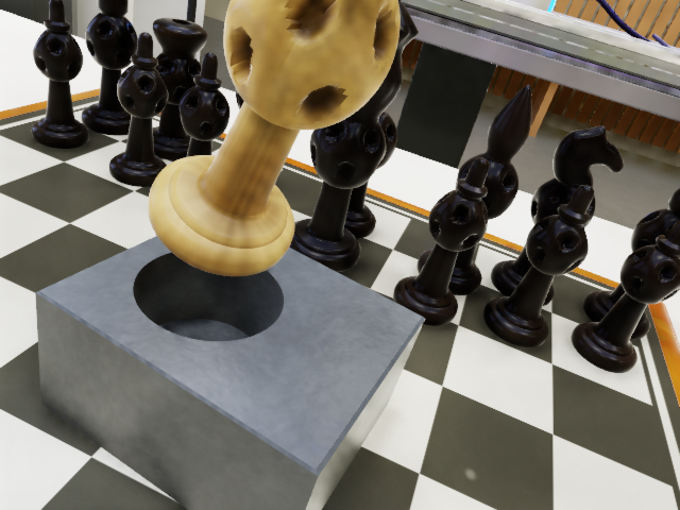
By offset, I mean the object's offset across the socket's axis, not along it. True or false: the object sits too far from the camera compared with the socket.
True
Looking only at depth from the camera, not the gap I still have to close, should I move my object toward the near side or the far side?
Toward the near side.
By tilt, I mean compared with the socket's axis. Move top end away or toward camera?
away
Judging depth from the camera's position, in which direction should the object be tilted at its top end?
Away from the camera's position
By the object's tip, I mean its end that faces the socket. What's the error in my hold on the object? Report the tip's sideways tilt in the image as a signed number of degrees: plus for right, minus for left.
-10.4°
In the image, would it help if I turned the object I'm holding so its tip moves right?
Yes
